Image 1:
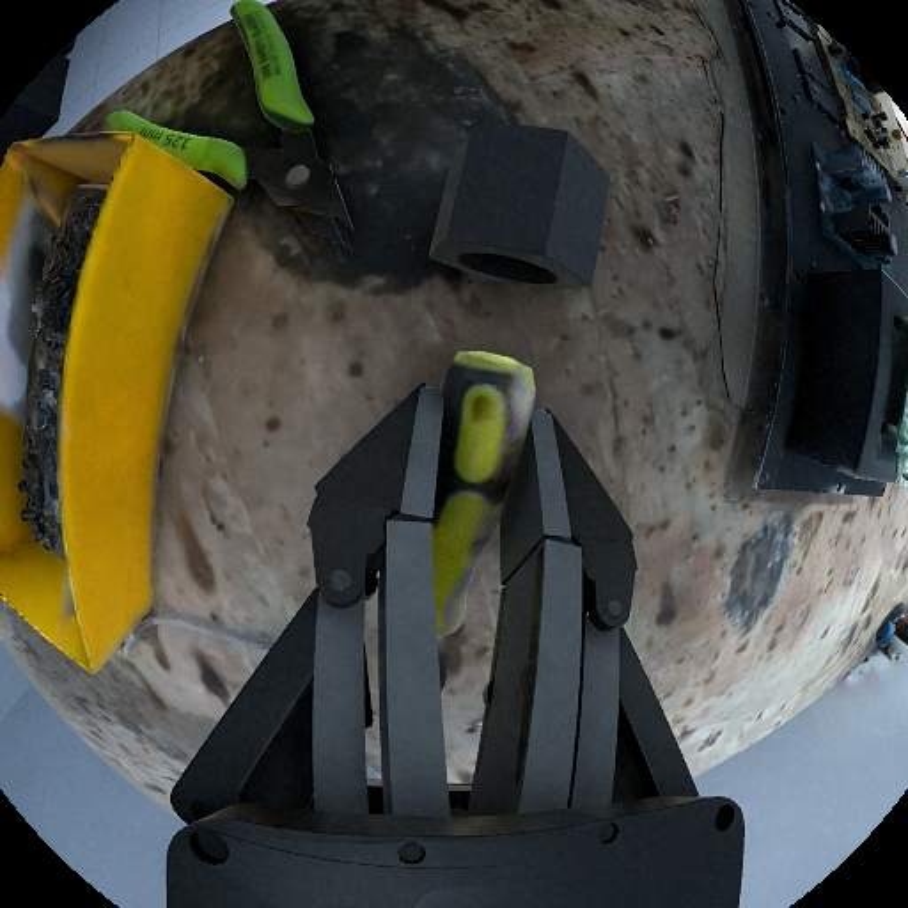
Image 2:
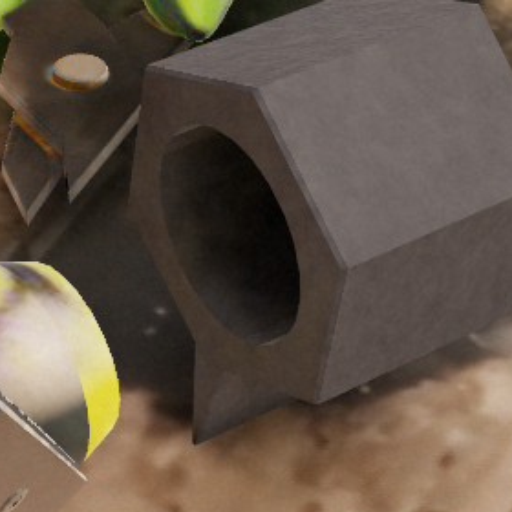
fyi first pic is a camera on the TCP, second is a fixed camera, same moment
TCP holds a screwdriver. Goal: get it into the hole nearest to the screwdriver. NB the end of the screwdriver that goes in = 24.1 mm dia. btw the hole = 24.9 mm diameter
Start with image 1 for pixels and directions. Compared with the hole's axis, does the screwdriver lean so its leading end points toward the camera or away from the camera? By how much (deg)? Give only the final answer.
Toward, 1.5°
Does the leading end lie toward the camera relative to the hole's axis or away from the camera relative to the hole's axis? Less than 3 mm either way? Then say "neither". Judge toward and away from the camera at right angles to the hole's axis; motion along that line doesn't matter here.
Away
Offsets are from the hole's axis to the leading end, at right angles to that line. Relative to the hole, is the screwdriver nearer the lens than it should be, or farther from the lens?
Farther
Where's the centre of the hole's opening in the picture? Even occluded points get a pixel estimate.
(507, 269)
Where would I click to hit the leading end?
(496, 354)
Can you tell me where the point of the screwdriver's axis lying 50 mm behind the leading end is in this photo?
(455, 532)
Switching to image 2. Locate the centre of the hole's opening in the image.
(228, 236)
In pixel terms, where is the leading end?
(78, 343)
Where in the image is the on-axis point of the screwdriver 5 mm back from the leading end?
(37, 361)
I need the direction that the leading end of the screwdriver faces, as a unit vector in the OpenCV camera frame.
[0.77, -0.41, 0.49]
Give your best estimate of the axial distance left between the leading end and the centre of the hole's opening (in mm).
21.0 mm
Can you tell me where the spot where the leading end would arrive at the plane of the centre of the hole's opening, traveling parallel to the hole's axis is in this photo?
(240, 274)
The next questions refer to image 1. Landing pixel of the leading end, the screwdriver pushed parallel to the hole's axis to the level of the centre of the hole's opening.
(513, 274)
